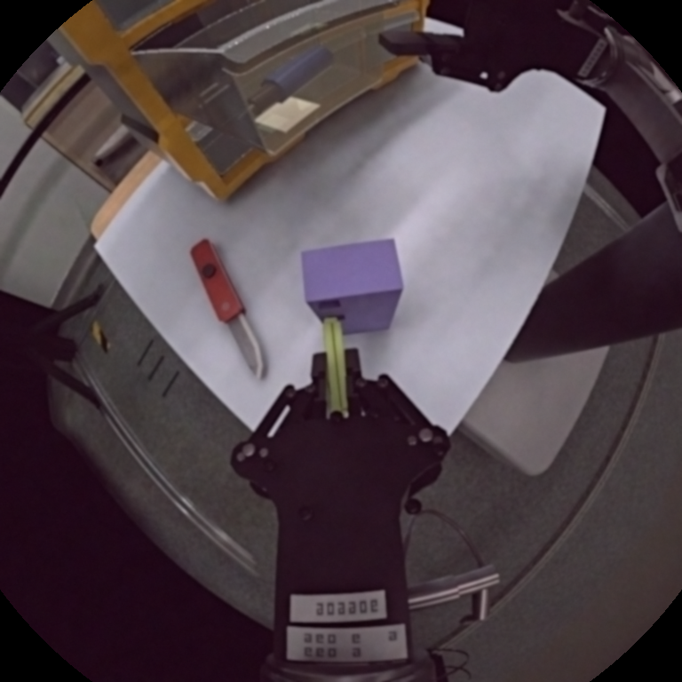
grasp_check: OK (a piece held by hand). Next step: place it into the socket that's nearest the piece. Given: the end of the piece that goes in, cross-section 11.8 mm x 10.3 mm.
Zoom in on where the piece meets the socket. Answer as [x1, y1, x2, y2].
[290, 270, 400, 380]
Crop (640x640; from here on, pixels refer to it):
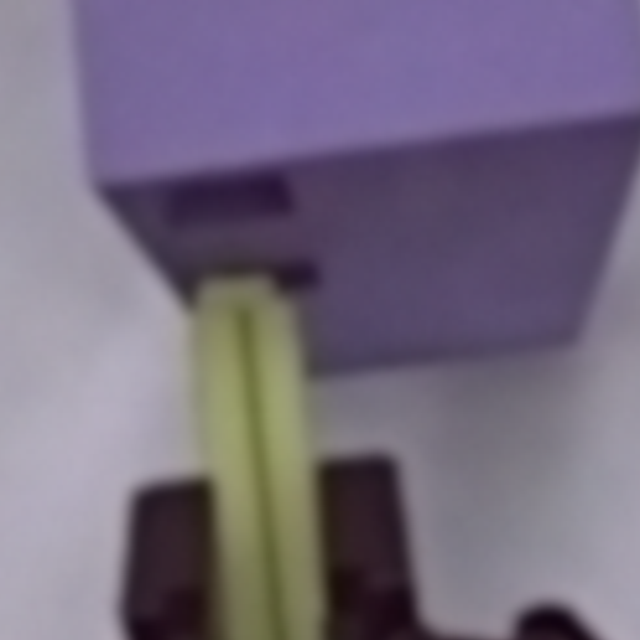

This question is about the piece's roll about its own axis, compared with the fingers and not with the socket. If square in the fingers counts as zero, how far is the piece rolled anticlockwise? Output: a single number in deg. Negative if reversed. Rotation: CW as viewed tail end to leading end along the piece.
-12

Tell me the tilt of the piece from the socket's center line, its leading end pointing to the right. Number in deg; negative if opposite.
0

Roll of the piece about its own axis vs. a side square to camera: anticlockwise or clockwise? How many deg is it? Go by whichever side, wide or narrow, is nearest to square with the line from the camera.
Clockwise, 6°

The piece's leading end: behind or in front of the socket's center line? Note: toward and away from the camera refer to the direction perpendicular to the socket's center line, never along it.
In front

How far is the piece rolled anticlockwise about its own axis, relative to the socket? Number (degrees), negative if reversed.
-13

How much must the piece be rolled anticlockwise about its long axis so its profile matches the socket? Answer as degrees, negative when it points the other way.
+13

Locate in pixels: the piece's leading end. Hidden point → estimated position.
(233, 290)

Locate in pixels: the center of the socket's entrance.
(263, 280)

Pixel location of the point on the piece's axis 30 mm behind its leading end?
(264, 580)

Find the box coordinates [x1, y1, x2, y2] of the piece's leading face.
[195, 273, 273, 306]

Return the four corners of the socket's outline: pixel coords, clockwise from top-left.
(198, 273), (314, 257), (325, 287), (217, 301)

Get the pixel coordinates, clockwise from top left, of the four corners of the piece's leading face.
(201, 278), (273, 273), (263, 301), (195, 306)

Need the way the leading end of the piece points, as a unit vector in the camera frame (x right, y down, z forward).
[-0.11, -0.97, 0.22]

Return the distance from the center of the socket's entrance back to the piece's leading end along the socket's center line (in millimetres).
3 mm

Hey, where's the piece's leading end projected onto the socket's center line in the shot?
(266, 305)

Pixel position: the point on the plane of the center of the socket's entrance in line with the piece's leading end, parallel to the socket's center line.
(230, 264)
